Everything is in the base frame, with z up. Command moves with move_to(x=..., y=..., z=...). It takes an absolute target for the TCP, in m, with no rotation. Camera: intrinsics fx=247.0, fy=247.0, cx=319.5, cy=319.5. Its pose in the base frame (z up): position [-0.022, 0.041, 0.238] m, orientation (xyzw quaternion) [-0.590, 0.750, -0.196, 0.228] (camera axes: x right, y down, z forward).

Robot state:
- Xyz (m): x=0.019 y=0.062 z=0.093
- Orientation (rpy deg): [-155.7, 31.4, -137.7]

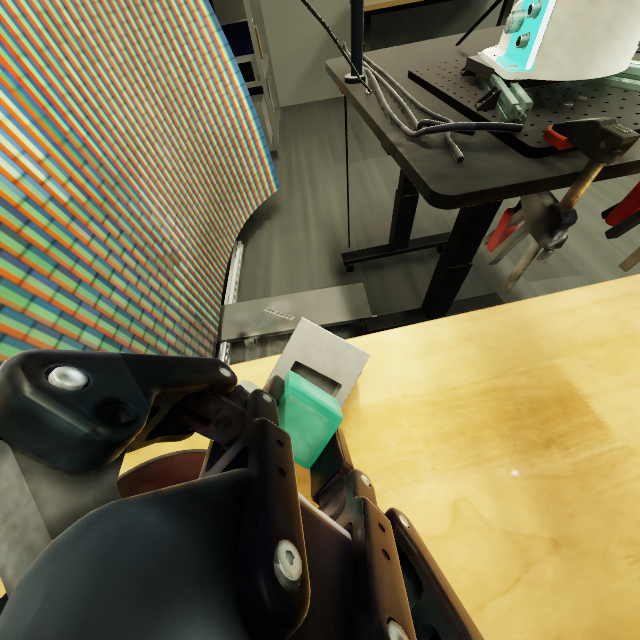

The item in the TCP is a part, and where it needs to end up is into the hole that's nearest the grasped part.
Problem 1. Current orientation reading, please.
[-155.7, 31.4, -137.7]

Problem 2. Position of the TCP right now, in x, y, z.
x=0.019 y=0.062 z=0.093

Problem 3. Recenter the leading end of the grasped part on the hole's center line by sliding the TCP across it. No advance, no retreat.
move_to(x=0.017, y=0.058, z=0.091)
